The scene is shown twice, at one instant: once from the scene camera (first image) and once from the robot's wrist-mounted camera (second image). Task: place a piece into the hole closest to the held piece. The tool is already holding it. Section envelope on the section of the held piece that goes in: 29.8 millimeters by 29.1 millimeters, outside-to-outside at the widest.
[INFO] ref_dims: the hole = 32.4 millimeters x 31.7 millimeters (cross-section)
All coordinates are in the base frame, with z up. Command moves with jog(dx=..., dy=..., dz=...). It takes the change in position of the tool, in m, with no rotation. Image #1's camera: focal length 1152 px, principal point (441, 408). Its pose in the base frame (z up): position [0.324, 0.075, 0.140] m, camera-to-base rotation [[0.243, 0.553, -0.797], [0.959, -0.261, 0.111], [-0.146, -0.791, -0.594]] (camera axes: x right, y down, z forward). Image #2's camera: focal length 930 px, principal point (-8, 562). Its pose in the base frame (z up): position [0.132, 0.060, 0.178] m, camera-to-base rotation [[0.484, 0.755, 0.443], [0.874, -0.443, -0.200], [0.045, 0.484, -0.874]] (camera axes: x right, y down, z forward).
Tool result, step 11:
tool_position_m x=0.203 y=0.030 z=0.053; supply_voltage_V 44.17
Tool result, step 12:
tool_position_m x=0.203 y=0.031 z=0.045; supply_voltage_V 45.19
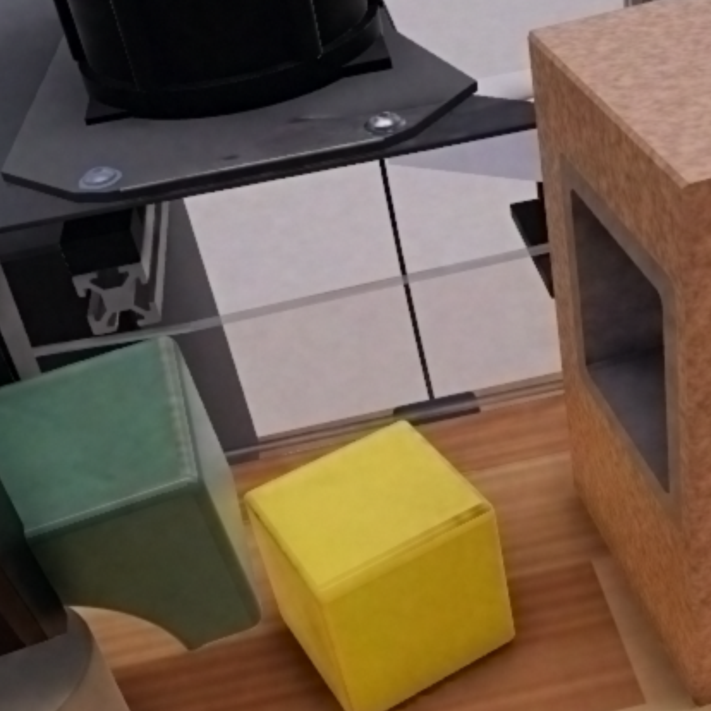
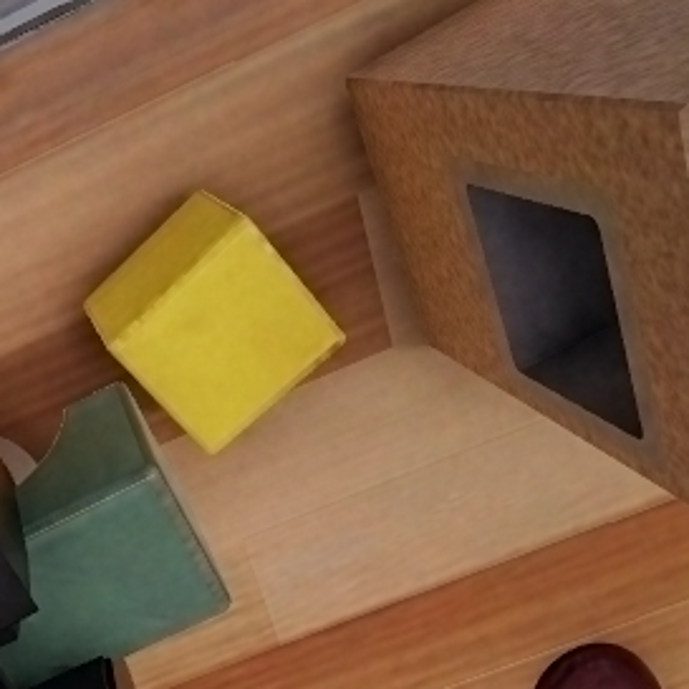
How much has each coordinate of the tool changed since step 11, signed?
x=0.000 y=0.001 z=-0.008
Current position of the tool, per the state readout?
x=0.203 y=0.031 z=0.045
